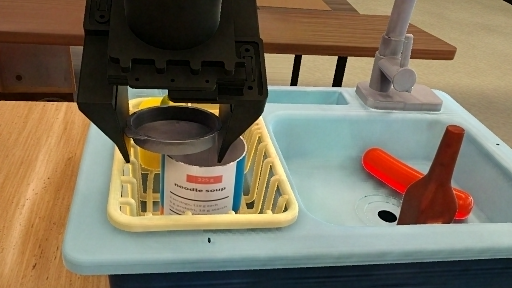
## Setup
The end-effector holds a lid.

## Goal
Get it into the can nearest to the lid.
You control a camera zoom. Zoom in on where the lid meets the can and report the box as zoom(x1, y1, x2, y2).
zoom(40, 0, 310, 270)
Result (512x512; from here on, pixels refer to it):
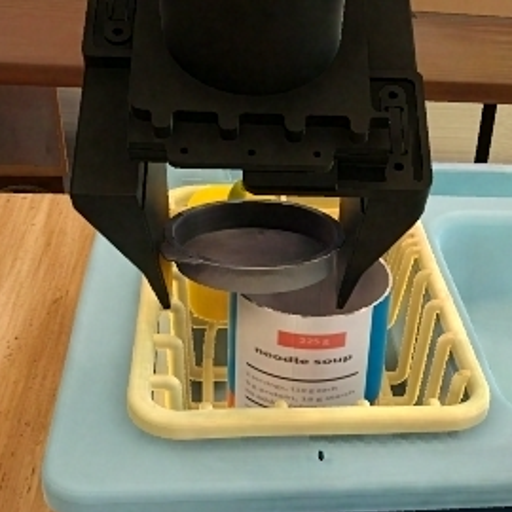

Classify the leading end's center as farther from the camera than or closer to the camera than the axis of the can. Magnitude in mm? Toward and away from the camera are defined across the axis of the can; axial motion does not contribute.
1.8 mm closer

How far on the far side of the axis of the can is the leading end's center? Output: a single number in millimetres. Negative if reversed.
-1.8

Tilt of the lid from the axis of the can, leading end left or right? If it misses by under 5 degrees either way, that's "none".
none

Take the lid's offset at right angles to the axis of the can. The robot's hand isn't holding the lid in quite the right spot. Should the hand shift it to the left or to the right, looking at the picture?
It should shift it to the right.

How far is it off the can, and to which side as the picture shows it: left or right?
21.4 mm to the left

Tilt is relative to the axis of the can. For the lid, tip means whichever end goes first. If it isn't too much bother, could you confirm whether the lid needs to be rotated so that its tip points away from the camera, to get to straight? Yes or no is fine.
Yes

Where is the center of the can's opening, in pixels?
(311, 274)

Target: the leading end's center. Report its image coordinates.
(255, 259)

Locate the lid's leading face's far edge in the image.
(259, 229)

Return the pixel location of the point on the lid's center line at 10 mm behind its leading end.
(255, 234)

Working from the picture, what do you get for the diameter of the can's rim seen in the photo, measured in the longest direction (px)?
158

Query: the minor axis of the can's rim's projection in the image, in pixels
80

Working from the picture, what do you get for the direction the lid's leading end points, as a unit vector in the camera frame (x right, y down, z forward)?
[-0.08, 0.91, 0.41]

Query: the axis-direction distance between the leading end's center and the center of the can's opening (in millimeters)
6.2

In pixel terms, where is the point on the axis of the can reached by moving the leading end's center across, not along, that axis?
(312, 259)
